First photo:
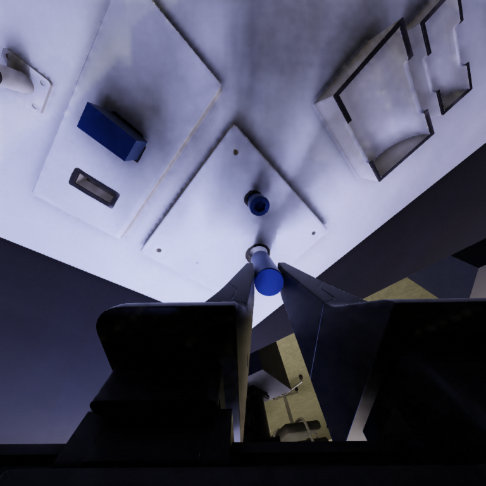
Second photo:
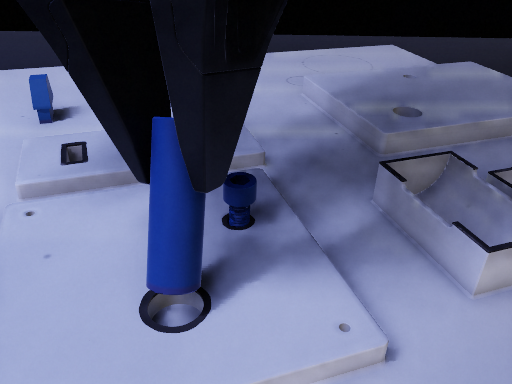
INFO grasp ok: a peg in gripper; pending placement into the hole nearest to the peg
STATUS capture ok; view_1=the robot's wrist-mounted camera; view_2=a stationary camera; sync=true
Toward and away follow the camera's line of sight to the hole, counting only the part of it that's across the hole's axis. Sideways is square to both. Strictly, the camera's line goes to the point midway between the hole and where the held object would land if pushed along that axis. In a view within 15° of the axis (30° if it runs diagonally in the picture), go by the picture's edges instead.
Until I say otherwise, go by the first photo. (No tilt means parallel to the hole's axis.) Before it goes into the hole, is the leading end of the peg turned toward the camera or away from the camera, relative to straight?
away
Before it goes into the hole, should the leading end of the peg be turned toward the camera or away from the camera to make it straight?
toward
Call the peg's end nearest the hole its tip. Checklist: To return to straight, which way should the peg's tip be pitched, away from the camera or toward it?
The tip should be pitched 24° toward the camera.
